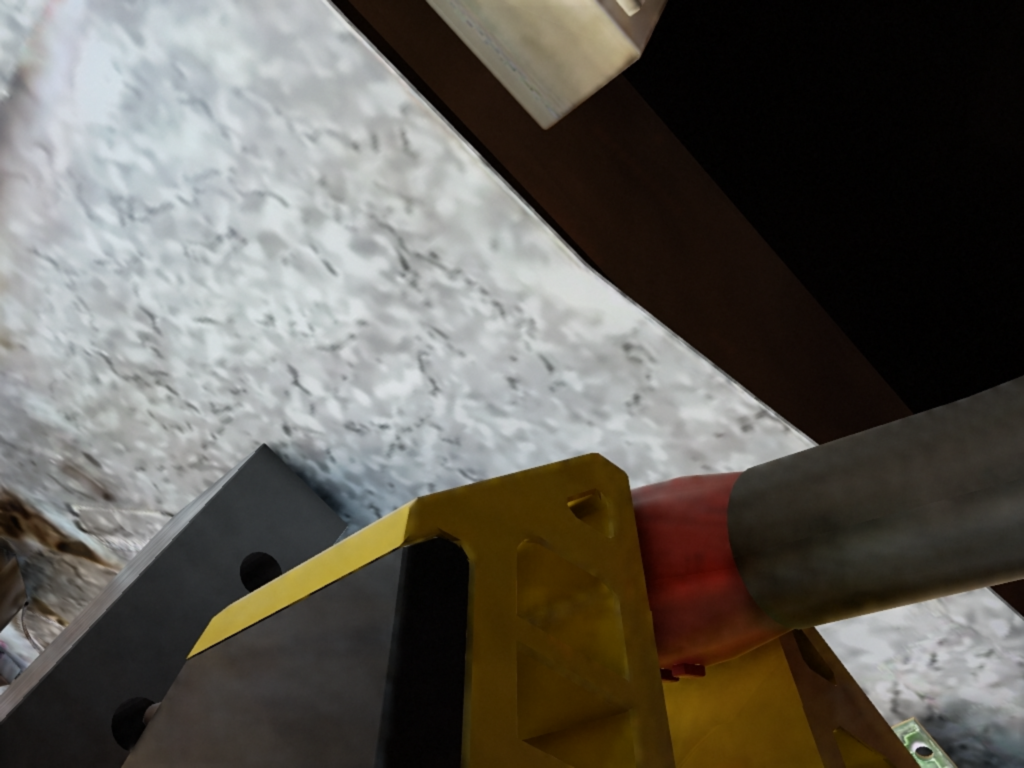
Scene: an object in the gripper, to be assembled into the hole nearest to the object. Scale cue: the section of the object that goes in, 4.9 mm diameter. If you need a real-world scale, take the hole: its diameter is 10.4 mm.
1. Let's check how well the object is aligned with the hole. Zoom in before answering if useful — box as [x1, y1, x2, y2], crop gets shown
[100, 668, 200, 768]
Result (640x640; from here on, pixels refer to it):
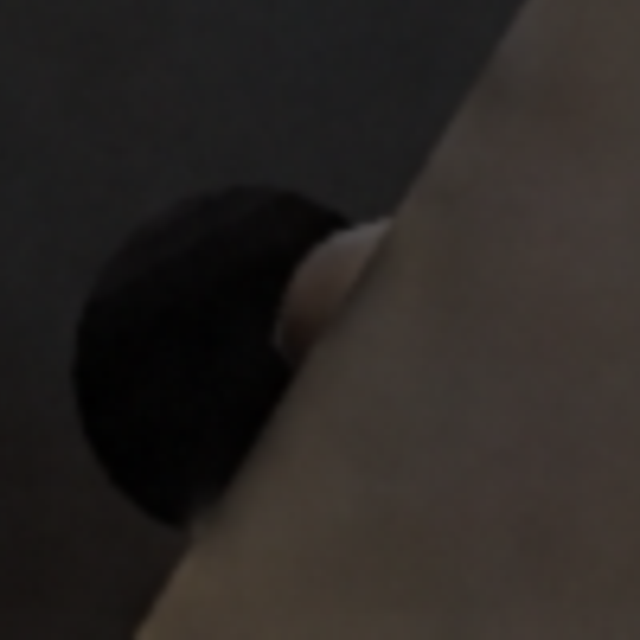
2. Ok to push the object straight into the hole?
Not yet. Tilt the object's rear end 5° toward the top of the picture and 3° further from the camera, pivoting on its leading end. Then slide it straight in.
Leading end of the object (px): [271, 341]
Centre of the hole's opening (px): [246, 362]
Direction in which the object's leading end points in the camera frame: [-0.64, 0.33, 0.70]
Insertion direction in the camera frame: [-0.63, 0.43, 0.65]
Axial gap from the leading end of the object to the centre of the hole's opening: 2 mm
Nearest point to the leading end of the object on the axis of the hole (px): [277, 345]
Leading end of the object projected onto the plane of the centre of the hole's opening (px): [240, 358]
